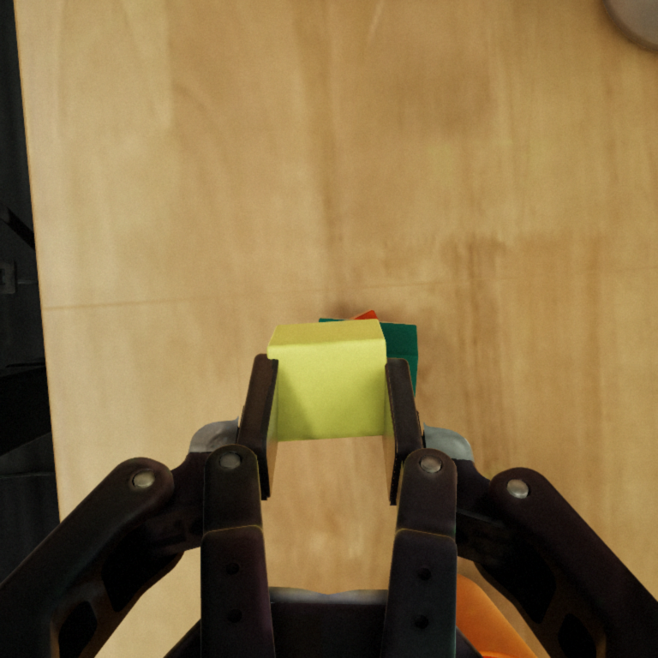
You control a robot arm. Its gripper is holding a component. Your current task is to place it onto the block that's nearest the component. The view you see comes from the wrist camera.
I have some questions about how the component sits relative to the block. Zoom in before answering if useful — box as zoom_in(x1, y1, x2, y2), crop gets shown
zoom_in(180, 220, 500, 540)
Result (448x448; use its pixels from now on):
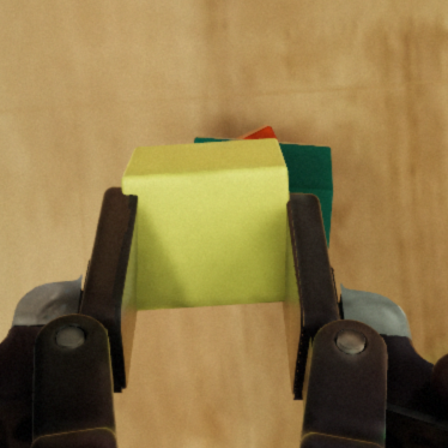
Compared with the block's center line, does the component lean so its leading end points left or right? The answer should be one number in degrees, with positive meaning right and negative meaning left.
0
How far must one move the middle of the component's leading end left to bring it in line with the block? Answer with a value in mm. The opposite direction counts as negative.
-12.9
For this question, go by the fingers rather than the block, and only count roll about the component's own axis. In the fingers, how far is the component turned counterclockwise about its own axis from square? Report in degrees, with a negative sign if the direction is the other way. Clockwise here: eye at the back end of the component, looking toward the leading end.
5
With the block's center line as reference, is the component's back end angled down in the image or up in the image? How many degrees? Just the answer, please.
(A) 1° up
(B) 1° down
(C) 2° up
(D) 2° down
D
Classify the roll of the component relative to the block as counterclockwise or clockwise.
counterclockwise
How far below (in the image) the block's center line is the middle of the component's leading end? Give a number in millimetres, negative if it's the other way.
-5.0
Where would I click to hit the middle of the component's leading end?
[209, 205]
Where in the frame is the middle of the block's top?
[260, 215]
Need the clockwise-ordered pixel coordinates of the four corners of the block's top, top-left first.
[190, 177], [334, 189], [329, 253], [185, 241]
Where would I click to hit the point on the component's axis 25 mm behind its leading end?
[208, 221]
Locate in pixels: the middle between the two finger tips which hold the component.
[212, 222]
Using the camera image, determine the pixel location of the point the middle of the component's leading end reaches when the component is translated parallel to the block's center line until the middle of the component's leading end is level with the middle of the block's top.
[211, 196]
